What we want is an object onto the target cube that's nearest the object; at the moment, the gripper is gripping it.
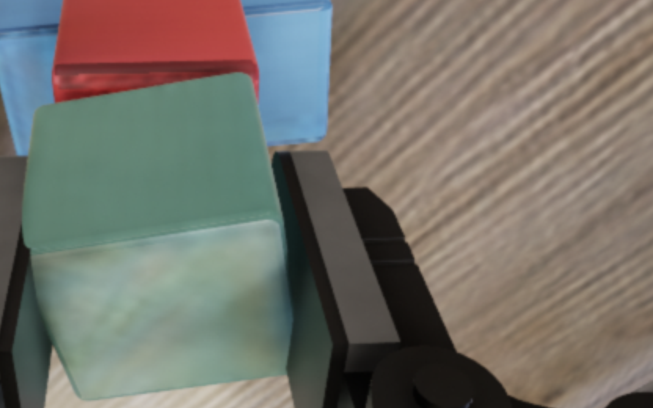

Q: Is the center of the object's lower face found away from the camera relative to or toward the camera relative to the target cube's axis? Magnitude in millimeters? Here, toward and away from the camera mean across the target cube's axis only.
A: away, 0.3 mm

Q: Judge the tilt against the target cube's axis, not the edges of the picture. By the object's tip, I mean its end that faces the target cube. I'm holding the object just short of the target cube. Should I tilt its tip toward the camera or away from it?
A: Away from the camera.

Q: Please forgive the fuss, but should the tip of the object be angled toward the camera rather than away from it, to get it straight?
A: No

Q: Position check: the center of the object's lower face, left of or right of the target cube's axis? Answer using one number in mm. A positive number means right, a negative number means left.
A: +0.1

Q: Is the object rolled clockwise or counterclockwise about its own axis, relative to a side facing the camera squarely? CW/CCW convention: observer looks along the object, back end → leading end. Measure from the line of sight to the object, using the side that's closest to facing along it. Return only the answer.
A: counterclockwise

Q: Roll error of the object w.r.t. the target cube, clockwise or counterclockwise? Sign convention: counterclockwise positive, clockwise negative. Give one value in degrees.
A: +10

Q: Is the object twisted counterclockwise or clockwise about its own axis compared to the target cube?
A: counterclockwise

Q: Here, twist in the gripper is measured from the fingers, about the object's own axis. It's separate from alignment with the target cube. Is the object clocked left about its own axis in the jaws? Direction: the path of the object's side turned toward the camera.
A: yes
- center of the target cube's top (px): (159, 159)
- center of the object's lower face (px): (159, 166)
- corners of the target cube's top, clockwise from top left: (50, 78), (264, 73), (253, 230), (67, 235)
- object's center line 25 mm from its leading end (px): (165, 295)
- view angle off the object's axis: 40°
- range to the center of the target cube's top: 12.0 cm
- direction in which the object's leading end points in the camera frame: [-0.03, -0.64, 0.77]
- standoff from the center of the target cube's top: 1.3 mm
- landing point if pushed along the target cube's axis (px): (159, 161)
